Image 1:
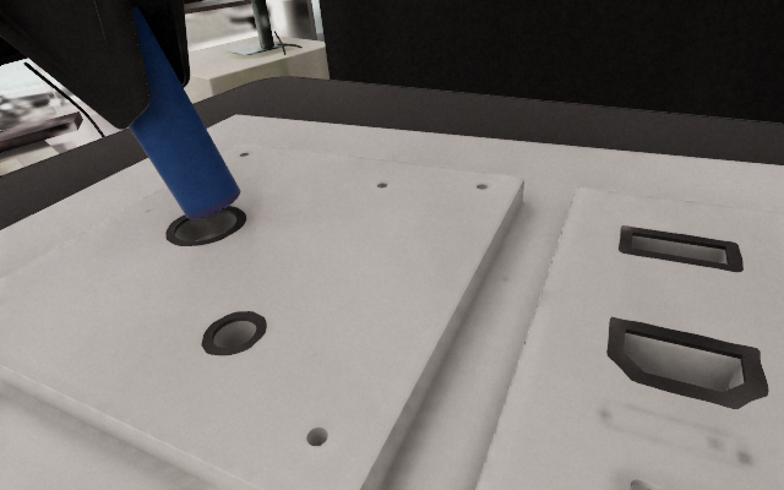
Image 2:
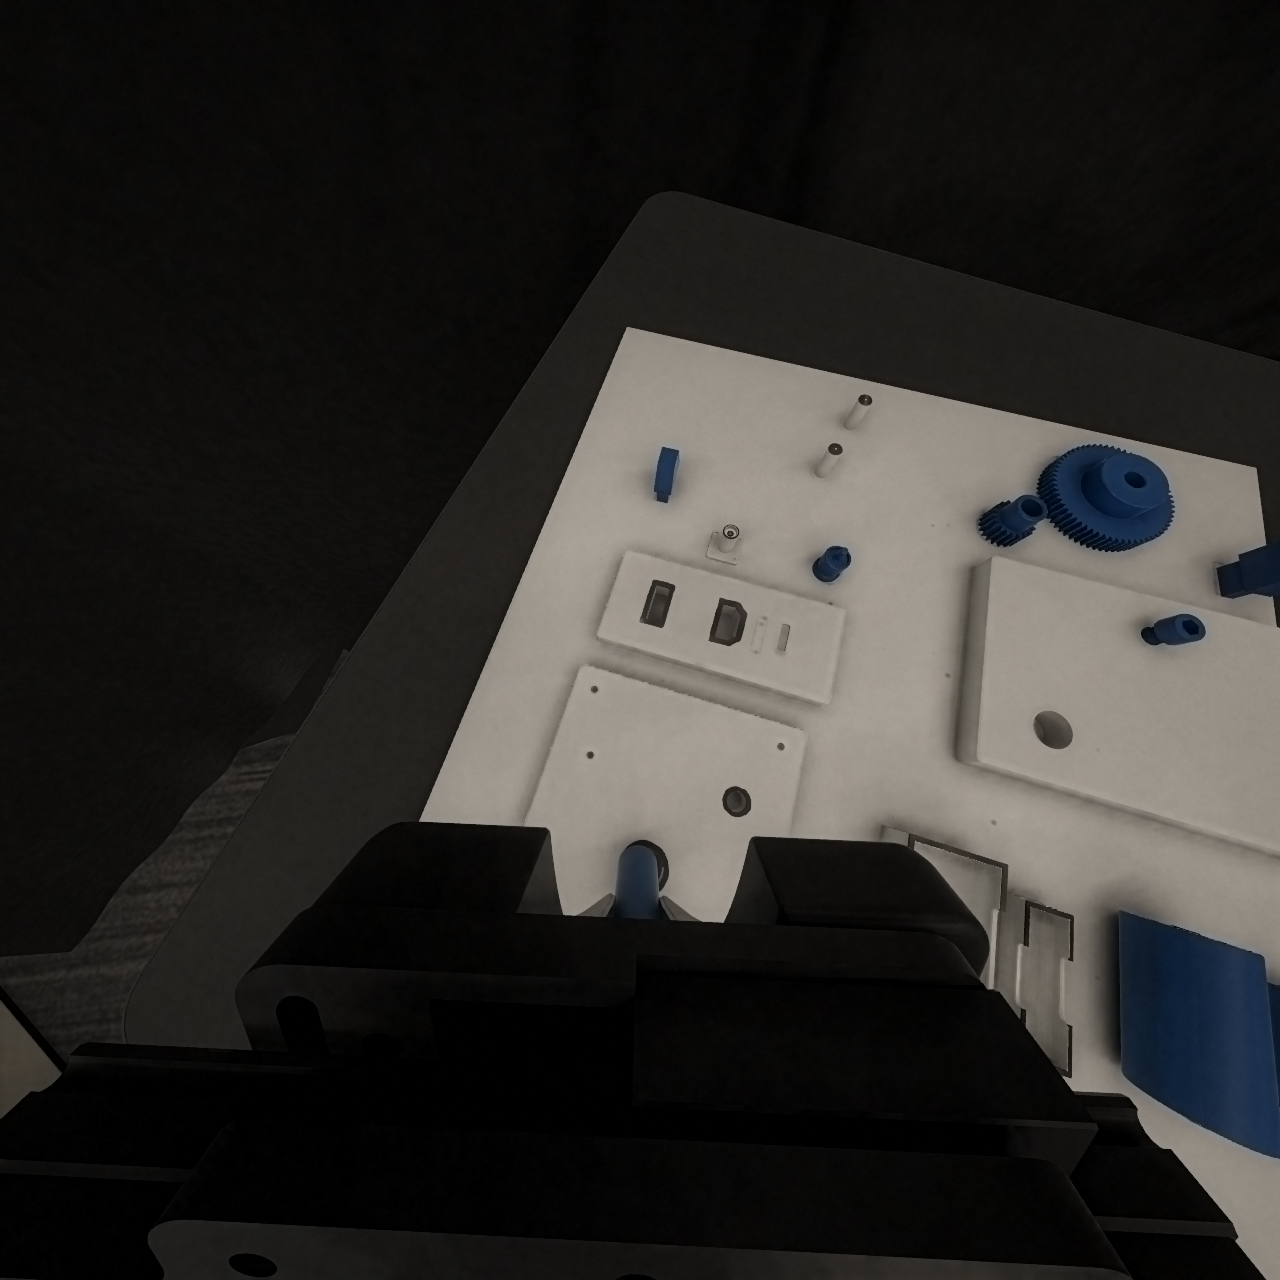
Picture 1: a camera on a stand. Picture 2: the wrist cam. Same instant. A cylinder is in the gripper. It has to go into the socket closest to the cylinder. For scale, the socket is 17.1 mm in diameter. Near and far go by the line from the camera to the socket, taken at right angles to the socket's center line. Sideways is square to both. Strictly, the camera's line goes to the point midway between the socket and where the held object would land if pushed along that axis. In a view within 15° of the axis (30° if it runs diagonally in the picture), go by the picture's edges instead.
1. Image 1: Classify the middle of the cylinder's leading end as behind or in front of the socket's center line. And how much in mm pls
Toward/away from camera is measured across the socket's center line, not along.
0 mm

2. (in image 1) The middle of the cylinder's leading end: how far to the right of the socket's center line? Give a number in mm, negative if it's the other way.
4

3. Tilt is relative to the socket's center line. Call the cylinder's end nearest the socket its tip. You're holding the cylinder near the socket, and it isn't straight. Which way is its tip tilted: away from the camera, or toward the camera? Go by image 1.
toward

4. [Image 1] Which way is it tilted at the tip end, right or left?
right

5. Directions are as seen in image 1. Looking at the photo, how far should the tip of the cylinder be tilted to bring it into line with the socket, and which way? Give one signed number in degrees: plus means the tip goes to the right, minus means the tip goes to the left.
-12°
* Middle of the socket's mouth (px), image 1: (205, 224)
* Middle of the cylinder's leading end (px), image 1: (214, 204)
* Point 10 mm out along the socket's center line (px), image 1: (195, 193)
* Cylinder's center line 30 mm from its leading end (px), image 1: (153, 102)
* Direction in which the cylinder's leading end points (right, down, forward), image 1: [0.33, 0.81, 0.49]
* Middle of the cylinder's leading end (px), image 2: (637, 864)
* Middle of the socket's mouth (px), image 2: (643, 869)
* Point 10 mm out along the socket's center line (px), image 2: (643, 875)
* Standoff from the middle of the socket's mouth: 5 mm
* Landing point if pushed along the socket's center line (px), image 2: (637, 861)
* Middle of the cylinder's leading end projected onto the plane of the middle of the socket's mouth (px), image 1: (219, 220)
